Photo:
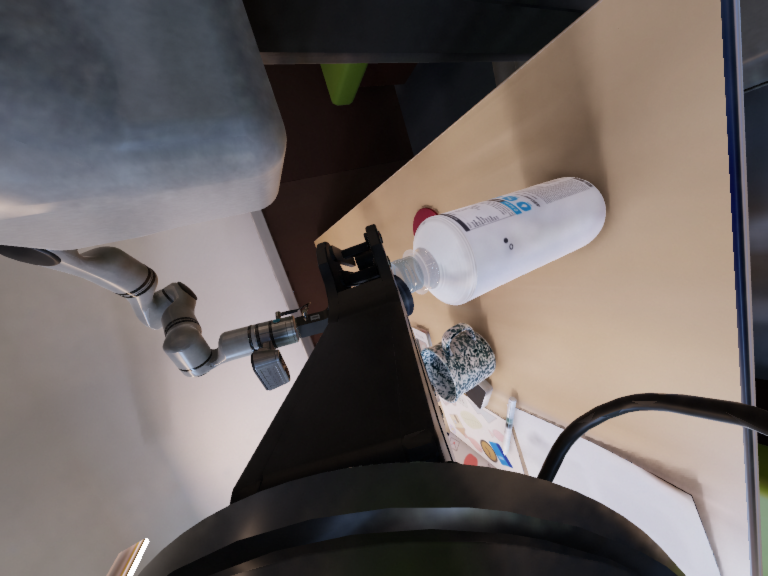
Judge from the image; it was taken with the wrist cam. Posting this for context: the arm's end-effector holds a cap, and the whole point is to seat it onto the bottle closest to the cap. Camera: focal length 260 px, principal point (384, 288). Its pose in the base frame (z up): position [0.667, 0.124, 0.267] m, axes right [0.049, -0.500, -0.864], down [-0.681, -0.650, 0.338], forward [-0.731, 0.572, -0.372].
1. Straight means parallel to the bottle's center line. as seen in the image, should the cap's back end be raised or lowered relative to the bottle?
it should be raised.
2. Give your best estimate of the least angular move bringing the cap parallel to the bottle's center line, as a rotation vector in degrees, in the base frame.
[-9, -3, 0]
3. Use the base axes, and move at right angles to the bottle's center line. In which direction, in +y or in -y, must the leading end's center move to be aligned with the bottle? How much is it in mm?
10 mm +y
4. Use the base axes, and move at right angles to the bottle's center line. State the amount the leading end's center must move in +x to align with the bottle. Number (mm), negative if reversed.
3
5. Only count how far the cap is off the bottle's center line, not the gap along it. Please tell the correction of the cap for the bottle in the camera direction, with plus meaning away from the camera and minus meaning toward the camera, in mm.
+4 mm
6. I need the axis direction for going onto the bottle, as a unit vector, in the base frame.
[0.00, 0.00, -1.00]
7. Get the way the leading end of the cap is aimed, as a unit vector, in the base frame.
[-0.05, 0.15, -0.99]
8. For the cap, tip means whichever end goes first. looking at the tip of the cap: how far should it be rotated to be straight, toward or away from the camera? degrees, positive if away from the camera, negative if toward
-7.8°
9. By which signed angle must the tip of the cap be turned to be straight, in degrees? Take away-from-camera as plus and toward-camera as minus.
-7.8°
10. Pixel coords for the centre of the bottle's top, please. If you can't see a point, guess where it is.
(395, 279)
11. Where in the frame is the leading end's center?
(397, 295)
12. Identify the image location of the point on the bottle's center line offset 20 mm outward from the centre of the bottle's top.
(369, 289)
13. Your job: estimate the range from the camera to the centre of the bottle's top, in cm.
17.6 cm
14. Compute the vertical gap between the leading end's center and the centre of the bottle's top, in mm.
4
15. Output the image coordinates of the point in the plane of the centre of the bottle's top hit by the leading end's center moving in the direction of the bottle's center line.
(403, 292)
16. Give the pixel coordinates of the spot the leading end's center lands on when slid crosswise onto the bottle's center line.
(390, 281)
